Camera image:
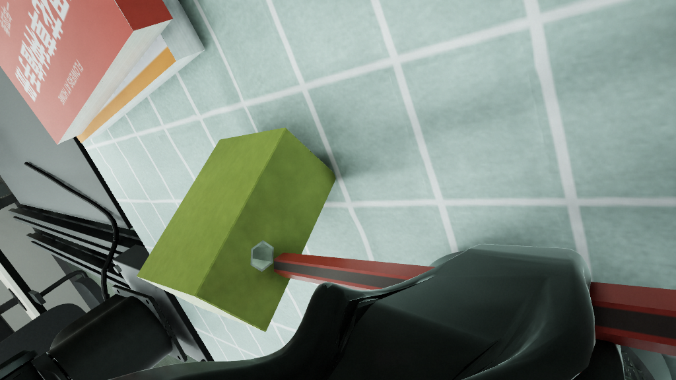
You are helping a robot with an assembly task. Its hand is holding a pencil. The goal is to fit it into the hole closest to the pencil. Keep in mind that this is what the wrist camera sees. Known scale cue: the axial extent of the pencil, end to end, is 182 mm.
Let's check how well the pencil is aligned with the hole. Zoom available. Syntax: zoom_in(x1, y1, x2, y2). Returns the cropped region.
zoom_in(220, 190, 370, 340)
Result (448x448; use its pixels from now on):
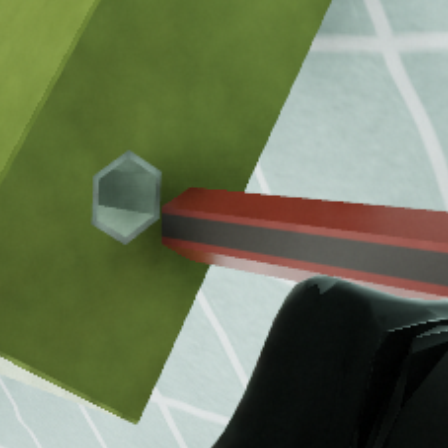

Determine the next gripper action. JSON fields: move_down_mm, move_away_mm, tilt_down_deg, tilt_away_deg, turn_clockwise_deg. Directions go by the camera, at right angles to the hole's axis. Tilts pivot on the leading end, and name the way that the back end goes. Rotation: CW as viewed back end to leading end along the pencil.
{"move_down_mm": -1.6, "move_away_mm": -6.5, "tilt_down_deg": 1, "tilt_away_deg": 12, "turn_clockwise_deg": 0}
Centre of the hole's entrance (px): (127, 197)
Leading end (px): (190, 223)
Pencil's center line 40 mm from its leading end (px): (397, 254)
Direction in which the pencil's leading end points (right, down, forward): [-0.54, 0.08, 0.84]
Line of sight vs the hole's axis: 35.7°
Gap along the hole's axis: 3.5 mm
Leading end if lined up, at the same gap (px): (146, 200)
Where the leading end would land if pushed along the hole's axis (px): (171, 220)
